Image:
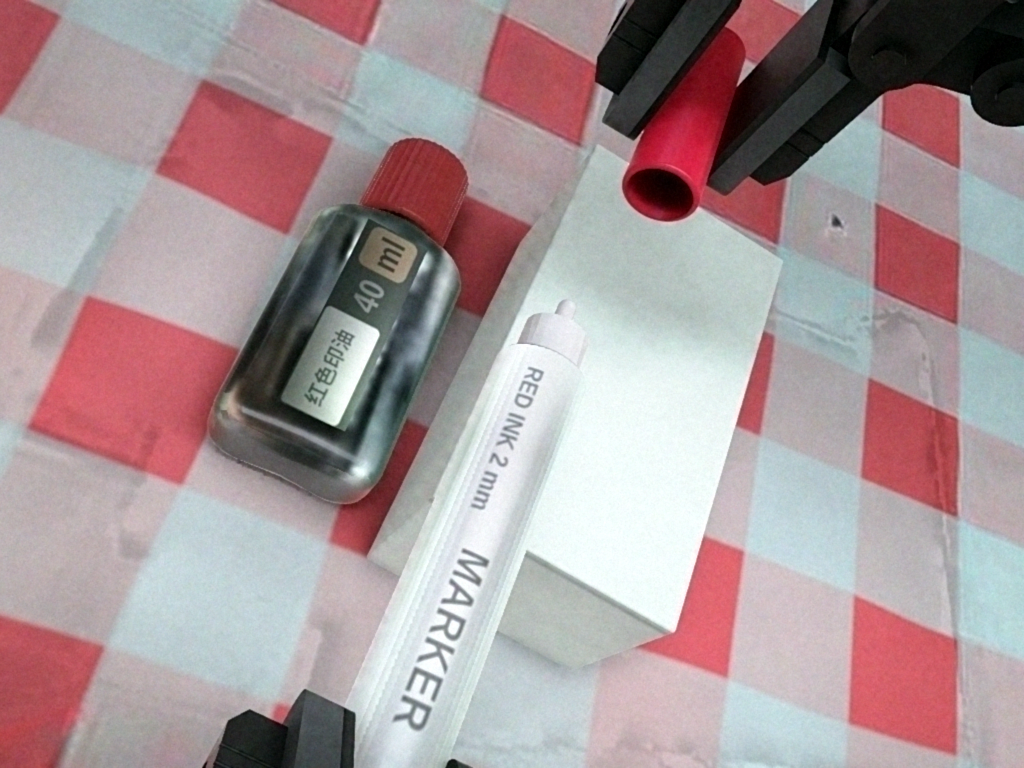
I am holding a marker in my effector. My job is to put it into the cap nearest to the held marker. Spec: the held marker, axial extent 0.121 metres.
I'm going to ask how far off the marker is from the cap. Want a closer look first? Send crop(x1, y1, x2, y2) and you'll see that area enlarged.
crop(310, 60, 850, 600)
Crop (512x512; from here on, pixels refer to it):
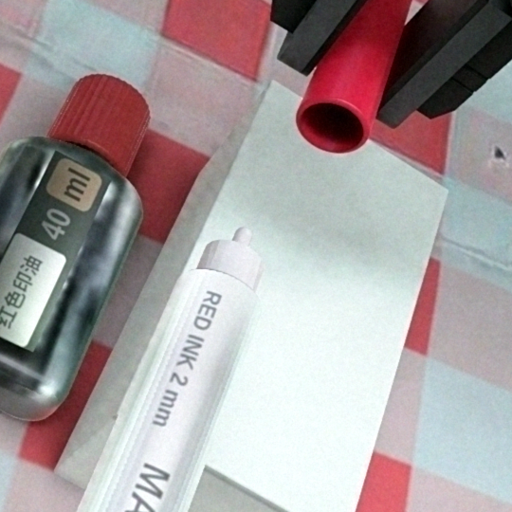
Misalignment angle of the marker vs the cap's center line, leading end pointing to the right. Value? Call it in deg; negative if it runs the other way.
0
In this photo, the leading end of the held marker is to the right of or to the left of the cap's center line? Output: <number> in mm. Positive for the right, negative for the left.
-7
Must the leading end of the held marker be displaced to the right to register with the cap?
yes
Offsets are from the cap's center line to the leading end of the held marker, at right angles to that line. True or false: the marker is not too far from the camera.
False
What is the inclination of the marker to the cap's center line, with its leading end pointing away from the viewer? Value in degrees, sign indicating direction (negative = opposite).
-1
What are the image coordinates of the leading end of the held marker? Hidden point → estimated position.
(246, 228)
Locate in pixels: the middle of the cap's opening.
(331, 127)
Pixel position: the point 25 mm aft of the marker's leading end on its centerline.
(198, 348)
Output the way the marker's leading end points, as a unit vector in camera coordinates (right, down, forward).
[0.33, -0.79, 0.51]
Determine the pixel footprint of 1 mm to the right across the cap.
5.5
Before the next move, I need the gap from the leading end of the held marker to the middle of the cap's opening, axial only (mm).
27
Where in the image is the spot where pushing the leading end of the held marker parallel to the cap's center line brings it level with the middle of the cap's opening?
(291, 119)
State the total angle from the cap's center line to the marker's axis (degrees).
1
